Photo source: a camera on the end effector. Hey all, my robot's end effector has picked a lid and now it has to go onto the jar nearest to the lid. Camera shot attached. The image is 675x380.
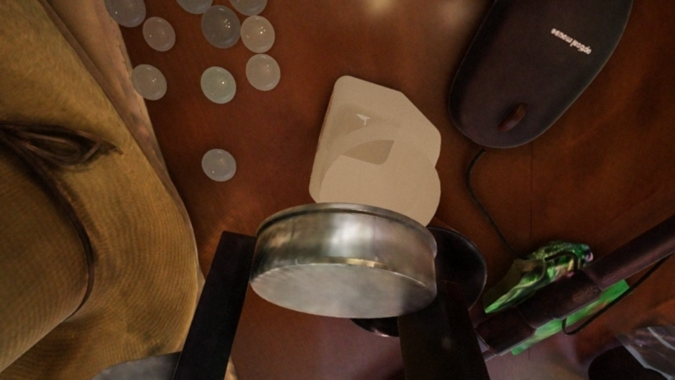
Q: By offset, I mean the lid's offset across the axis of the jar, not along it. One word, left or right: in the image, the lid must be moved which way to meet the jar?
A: right

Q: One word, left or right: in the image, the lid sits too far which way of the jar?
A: left

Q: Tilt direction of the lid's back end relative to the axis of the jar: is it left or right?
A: left

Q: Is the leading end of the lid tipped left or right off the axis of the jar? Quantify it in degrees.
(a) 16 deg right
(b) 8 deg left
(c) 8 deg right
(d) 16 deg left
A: c

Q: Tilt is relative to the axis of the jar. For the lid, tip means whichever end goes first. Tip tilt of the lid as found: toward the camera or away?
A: As found, the tip is tilted 30° toward the camera.

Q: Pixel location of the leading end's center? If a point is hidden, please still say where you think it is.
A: [344, 247]

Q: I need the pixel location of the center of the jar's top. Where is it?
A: [379, 198]

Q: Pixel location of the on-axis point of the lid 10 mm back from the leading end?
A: [341, 287]

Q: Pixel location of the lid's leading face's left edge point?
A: [259, 245]

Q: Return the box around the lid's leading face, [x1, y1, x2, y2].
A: [256, 201, 435, 277]

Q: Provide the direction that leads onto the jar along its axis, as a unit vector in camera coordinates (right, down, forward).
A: [0.01, -0.45, 0.90]

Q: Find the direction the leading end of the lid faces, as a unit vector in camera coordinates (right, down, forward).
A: [0.08, -0.84, 0.54]

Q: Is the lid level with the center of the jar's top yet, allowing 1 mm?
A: no

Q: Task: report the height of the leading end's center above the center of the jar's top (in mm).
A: 25.4

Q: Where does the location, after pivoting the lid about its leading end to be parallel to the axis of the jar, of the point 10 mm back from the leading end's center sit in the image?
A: [344, 274]

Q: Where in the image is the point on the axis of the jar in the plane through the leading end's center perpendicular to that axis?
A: [389, 246]

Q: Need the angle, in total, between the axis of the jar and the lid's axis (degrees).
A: 31
